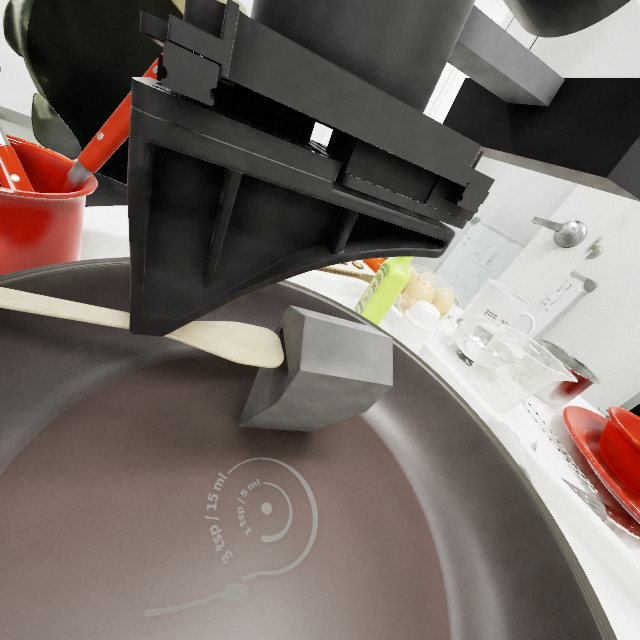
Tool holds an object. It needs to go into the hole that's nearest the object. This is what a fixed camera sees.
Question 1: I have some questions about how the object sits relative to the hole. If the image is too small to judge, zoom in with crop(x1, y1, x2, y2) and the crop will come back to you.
crop(0, 120, 350, 470)
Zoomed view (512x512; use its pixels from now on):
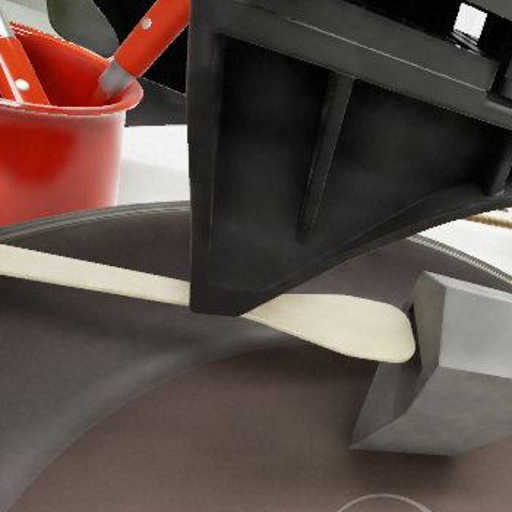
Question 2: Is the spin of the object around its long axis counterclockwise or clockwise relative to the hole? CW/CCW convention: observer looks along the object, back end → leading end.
Counterclockwise
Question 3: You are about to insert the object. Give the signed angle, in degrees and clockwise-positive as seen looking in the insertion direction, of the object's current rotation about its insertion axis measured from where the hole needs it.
-7°
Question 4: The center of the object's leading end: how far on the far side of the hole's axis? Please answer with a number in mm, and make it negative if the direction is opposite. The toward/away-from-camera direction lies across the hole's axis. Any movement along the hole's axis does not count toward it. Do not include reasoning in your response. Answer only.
0.6
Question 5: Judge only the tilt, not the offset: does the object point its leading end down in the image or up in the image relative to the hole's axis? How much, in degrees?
Up, 1°
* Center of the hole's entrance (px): [414, 337]
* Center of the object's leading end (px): [412, 335]
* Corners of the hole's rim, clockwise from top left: [413, 301], [422, 369], [416, 377], [408, 310]
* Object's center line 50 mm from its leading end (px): [254, 306]
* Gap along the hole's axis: 0.9 mm
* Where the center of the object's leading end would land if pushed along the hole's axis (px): [414, 335]
